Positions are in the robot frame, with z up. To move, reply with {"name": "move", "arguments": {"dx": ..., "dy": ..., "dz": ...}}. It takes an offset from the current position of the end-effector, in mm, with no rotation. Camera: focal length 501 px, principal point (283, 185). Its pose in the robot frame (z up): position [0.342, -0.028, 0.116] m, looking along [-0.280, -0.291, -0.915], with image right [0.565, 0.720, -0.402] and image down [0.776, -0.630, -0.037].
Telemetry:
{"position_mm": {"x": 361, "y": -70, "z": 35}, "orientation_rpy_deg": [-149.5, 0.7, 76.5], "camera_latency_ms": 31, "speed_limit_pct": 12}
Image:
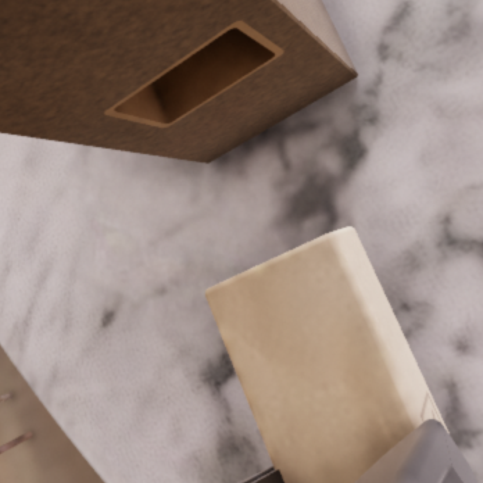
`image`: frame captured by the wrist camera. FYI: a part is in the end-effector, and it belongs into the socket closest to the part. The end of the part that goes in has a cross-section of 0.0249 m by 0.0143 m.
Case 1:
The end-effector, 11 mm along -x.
{"name": "move", "arguments": {"dx": -11, "dy": 0, "dz": 0}}
